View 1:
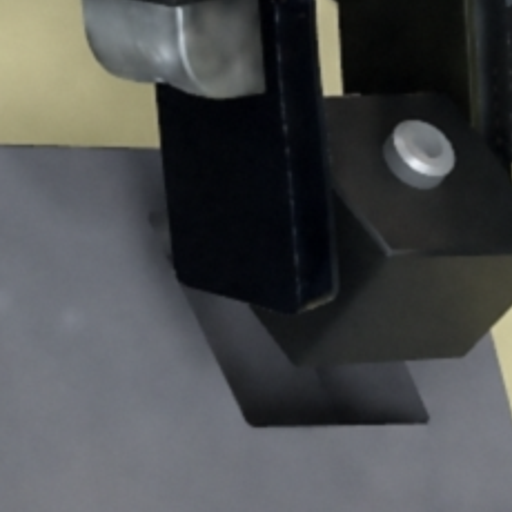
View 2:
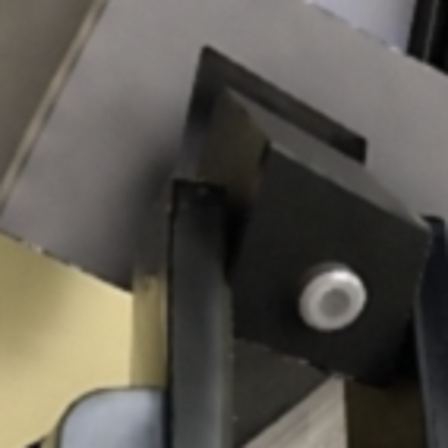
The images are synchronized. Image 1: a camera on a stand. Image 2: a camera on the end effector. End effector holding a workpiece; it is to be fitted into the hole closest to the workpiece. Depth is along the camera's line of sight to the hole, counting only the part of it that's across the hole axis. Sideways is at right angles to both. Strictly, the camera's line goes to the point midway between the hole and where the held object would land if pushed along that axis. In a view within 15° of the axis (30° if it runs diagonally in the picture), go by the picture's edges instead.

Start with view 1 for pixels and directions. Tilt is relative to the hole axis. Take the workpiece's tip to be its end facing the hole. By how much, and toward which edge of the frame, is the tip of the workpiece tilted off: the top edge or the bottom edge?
16° toward the bottom edge
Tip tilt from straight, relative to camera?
2° away from the camera.
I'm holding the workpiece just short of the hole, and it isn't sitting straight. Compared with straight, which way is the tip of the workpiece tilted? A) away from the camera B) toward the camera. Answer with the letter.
A
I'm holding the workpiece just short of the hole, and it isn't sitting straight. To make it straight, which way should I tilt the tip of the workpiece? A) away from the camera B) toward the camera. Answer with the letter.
B
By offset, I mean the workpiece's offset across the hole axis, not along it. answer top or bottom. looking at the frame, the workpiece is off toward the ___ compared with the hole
top
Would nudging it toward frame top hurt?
Yes
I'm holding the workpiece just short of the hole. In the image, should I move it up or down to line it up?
down
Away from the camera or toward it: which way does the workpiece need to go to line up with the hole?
toward
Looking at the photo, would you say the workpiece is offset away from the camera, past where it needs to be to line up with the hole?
Yes
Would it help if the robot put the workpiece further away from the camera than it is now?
No
